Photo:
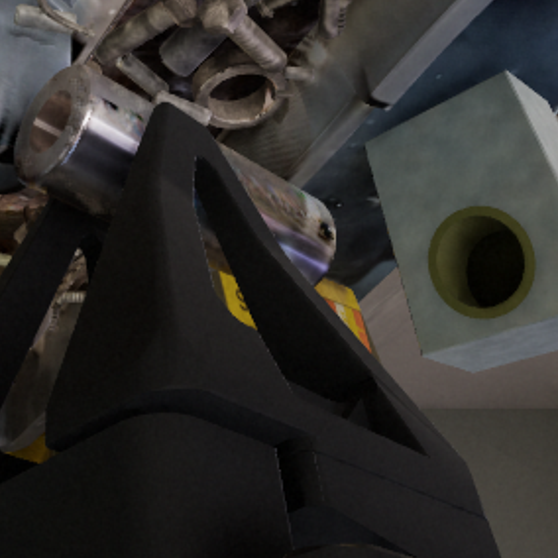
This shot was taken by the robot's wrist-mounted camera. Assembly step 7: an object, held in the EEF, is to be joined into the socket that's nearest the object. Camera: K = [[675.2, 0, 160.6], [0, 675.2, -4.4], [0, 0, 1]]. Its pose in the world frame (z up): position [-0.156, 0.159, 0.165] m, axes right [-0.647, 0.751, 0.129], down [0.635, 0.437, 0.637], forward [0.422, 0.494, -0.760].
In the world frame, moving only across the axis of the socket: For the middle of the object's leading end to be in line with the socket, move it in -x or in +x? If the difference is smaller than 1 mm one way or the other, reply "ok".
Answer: -x
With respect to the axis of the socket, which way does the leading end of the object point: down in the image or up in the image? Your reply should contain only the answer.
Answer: Down
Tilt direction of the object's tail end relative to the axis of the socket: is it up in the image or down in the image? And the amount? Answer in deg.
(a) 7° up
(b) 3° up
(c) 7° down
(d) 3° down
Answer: b
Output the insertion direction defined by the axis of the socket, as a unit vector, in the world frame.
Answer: [0.00, 1.00, 0.00]
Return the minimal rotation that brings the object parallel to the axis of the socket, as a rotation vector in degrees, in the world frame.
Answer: [-2, 0, 2]
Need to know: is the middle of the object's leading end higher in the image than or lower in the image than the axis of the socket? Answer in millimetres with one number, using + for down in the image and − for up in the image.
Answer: +17.1
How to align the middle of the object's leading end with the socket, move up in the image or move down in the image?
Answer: Up
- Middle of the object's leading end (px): (295, 245)
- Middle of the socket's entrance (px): (478, 260)
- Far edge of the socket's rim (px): (438, 244)
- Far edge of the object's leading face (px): (261, 228)
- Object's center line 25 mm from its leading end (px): (232, 214)
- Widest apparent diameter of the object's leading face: 105 px
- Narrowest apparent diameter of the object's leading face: 80 px
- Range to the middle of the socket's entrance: 26.5 cm
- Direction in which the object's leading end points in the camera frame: [0.73, 0.49, 0.48]
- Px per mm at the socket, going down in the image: 3.1
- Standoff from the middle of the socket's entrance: 84.4 mm
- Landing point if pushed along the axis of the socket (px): (462, 310)
